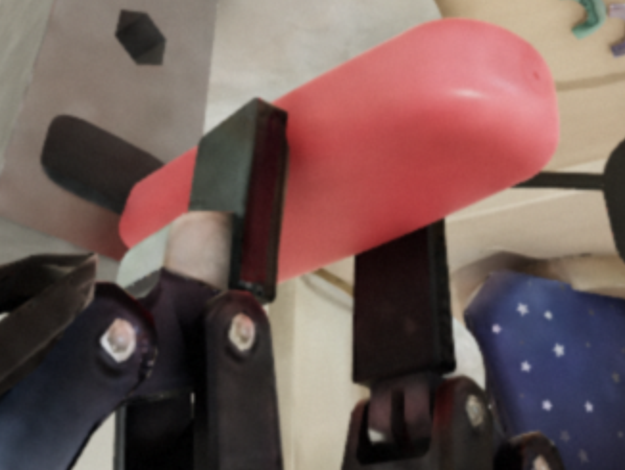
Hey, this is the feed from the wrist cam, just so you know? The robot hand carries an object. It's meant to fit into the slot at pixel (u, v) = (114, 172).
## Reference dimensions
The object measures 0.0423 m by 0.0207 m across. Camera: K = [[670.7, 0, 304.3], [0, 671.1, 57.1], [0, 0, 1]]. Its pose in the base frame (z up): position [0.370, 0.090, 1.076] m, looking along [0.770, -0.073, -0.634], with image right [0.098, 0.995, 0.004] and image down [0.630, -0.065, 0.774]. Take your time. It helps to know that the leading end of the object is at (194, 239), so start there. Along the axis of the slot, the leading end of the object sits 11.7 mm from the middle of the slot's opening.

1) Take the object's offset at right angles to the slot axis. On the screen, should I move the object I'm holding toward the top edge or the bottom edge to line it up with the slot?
top
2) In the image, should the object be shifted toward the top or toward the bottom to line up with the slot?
Toward the top
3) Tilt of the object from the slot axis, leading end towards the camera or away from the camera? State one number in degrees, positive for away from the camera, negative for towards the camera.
12
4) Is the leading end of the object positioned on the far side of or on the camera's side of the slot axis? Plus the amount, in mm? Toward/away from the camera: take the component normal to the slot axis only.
5.9 mm to the far side
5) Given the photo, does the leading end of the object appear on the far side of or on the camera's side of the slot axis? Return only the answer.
Far side
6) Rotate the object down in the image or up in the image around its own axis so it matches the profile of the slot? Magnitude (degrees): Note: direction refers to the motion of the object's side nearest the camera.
7° down
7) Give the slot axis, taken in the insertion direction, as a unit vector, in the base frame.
[0.56, -0.83, 0.00]
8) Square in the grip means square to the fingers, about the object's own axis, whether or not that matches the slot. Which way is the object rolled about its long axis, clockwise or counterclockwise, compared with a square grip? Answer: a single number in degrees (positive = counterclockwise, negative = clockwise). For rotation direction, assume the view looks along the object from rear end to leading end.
-4
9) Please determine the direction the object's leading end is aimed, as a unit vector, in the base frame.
[0.71, -0.70, -0.07]
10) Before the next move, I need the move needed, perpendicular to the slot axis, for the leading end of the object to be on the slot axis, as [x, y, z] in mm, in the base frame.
[-16.9, -11.3, -15.4]
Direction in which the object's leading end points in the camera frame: [-0.63, 0.43, 0.64]
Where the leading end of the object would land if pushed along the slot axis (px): (164, 251)
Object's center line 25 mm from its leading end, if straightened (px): (264, 212)
